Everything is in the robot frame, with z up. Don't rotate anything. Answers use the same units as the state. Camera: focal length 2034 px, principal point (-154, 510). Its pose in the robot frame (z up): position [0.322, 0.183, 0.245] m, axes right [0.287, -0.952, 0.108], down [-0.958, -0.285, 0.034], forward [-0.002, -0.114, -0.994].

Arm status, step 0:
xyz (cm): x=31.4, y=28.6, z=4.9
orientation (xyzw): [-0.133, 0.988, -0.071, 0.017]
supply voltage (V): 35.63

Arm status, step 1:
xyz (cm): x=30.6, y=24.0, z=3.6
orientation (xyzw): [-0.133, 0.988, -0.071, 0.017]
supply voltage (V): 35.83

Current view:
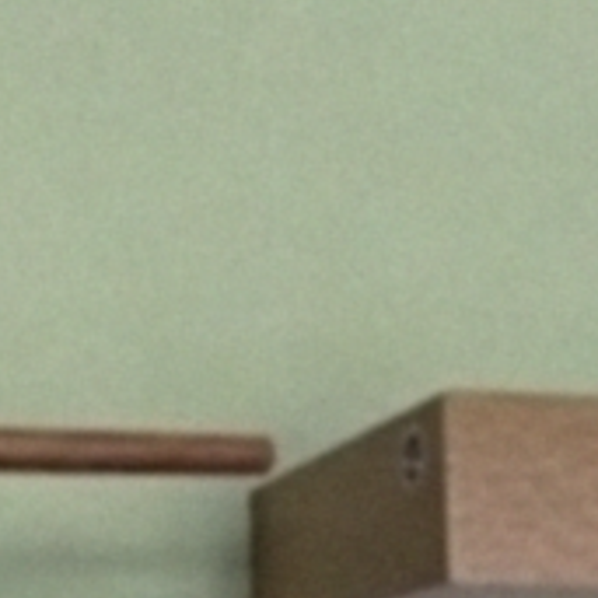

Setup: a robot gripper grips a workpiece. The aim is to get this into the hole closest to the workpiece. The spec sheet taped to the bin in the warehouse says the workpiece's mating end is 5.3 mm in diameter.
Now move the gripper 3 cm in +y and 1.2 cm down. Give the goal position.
x=30.6, y=27.0, z=2.4

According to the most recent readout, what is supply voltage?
35.83 V
